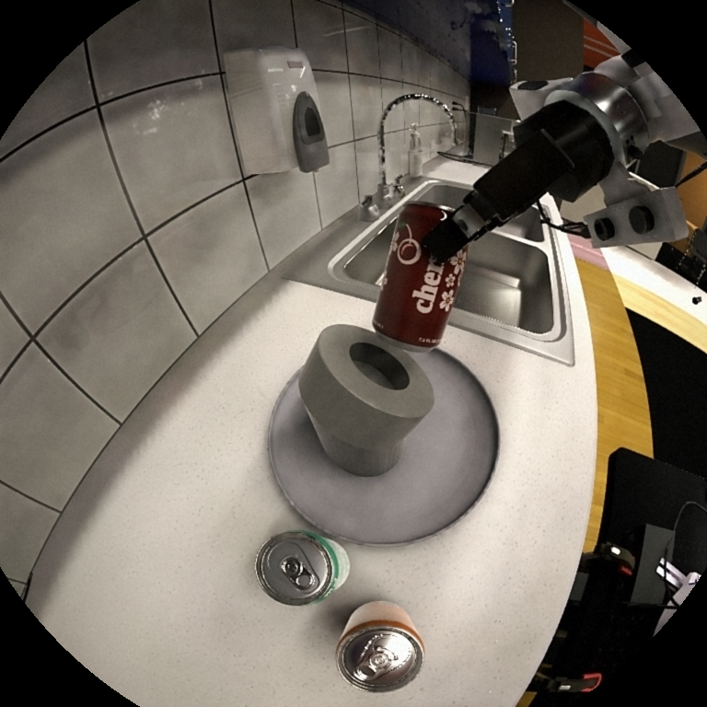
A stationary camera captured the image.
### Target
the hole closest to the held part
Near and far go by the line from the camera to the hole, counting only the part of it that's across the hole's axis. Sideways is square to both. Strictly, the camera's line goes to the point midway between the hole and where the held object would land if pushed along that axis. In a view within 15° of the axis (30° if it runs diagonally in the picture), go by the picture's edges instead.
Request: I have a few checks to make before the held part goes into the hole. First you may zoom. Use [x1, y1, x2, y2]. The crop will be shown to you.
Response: [250, 160, 550, 460]
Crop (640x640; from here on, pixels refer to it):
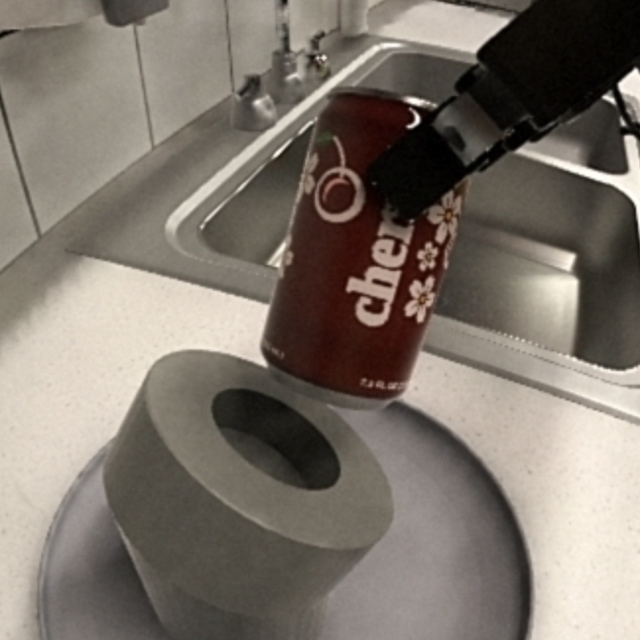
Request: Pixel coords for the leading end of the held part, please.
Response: (327, 386)
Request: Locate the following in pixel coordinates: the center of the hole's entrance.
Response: (278, 436)
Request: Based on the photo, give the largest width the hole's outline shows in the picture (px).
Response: 149
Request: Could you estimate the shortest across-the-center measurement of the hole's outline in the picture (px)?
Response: 70
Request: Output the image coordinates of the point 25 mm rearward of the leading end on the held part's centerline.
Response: (346, 322)
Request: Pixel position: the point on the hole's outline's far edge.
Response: (296, 410)
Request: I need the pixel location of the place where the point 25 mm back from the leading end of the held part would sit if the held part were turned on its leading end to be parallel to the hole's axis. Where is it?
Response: (364, 333)
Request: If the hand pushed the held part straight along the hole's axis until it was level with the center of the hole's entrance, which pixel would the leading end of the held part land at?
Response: (286, 444)
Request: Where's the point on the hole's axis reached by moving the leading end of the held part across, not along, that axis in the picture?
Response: (318, 377)
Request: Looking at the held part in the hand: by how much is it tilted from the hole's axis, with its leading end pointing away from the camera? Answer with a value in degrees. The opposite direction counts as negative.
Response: -5
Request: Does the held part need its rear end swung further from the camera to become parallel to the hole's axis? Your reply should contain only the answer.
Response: no
